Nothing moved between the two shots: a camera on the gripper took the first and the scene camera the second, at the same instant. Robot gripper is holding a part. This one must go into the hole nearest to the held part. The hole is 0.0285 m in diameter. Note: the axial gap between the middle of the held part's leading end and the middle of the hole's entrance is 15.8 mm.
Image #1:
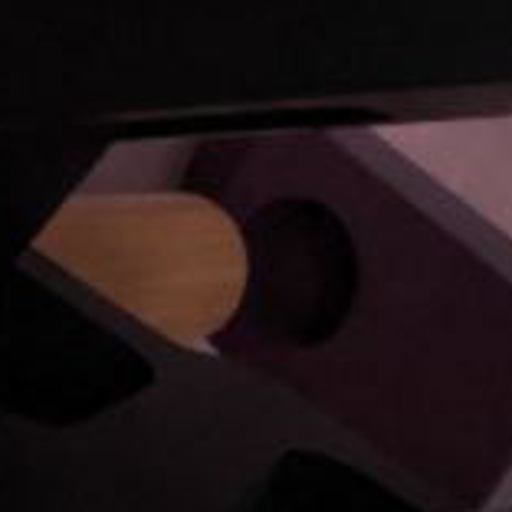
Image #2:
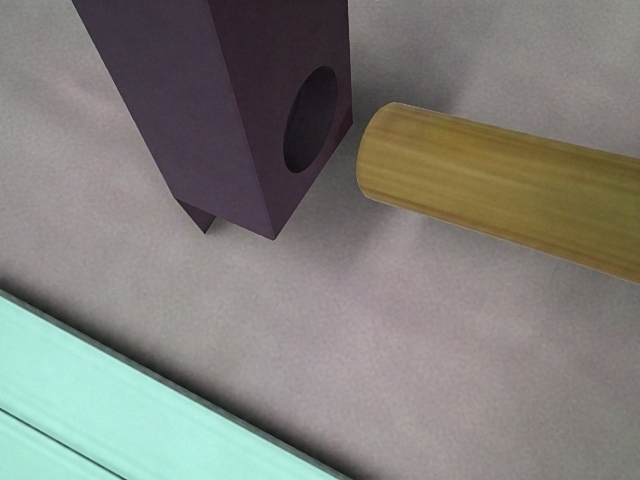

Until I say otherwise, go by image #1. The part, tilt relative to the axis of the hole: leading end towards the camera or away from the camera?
away
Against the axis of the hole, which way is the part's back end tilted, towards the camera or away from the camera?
towards
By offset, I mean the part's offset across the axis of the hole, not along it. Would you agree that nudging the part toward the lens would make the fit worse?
No
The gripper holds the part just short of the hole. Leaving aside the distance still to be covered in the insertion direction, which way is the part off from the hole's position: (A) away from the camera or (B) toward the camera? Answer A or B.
A
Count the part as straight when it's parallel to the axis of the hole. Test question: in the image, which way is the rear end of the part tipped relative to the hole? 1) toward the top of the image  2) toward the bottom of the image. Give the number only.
2
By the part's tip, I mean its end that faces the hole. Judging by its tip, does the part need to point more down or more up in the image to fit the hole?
down
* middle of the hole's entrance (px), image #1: (291, 271)
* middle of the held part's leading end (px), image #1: (182, 266)
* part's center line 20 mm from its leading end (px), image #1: (136, 273)
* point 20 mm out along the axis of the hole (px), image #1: (237, 272)
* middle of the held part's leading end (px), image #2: (380, 150)
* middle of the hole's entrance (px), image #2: (312, 121)
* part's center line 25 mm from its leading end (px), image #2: (464, 173)
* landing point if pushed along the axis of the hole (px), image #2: (329, 132)
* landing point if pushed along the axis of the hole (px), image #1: (227, 266)
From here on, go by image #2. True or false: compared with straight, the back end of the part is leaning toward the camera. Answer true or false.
true
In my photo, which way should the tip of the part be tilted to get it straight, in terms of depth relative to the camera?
Toward the camera
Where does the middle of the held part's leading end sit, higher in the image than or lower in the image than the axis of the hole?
lower
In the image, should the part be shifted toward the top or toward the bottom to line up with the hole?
Toward the top
